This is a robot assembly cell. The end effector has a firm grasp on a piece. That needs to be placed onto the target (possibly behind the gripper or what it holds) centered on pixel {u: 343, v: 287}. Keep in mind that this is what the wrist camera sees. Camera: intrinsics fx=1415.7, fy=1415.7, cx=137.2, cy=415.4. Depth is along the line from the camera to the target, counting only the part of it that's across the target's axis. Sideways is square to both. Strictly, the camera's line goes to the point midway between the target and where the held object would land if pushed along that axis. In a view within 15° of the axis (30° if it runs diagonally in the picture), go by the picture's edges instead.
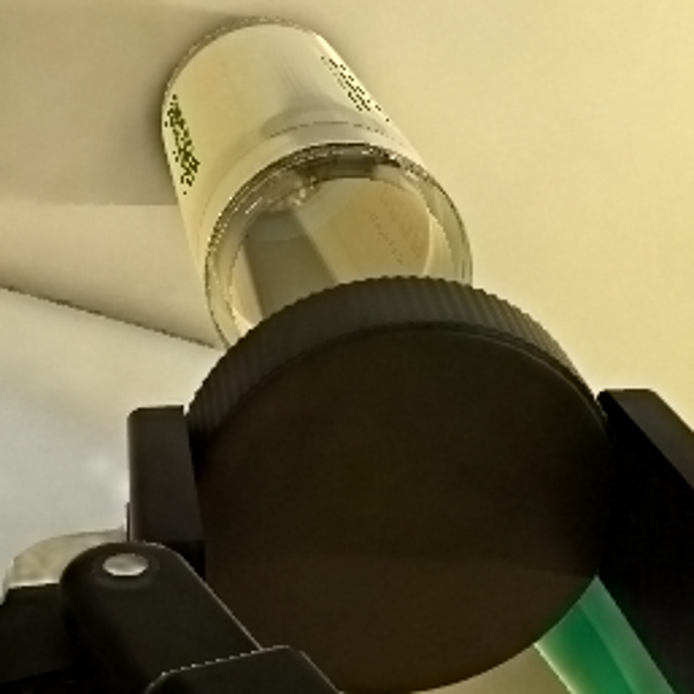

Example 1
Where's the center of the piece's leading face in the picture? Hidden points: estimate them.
(381, 468)

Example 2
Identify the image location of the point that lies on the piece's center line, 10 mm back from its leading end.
(398, 511)

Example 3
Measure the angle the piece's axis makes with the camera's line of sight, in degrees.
33

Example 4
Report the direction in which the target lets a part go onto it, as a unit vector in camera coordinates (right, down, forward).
[-0.06, -0.46, 0.88]

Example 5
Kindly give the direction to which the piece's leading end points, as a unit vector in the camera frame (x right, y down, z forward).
[-0.05, -0.47, 0.88]

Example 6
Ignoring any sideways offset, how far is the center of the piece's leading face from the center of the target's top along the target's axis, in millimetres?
72.9 mm

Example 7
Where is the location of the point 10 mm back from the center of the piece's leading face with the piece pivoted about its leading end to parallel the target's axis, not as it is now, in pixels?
(399, 511)

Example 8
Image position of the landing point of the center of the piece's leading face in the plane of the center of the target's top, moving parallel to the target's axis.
(288, 252)

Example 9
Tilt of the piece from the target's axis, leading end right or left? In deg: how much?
1° right

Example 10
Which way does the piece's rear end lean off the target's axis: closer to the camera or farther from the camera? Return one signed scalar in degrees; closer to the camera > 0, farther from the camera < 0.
0

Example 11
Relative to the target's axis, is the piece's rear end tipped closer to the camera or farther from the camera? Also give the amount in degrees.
0°

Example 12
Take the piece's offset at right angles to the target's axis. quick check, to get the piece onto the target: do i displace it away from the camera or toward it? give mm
away from the camera, 10.2 mm

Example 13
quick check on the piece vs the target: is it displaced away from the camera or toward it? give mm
toward the camera, 10.2 mm
